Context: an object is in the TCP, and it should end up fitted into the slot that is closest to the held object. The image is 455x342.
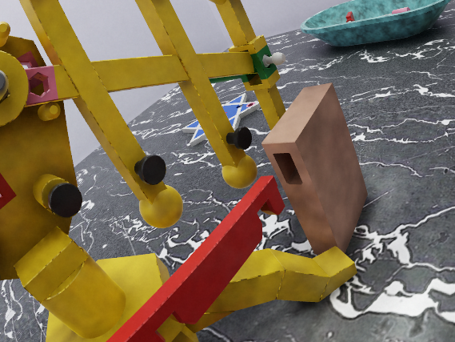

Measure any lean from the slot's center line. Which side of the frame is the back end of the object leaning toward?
Left

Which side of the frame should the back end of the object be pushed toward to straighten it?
Right

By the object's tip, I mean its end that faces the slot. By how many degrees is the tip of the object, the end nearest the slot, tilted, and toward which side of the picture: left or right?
3° to the right

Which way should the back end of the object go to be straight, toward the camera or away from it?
Away from the camera, by 7°.

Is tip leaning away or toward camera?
away

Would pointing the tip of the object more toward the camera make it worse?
No

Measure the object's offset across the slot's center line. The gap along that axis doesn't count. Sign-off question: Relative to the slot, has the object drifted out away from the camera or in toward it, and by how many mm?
In toward the camera, 3.6 mm

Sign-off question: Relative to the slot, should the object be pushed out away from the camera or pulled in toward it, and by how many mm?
Out away from the camera, 3.6 mm

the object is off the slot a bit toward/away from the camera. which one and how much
toward, 3.6 mm
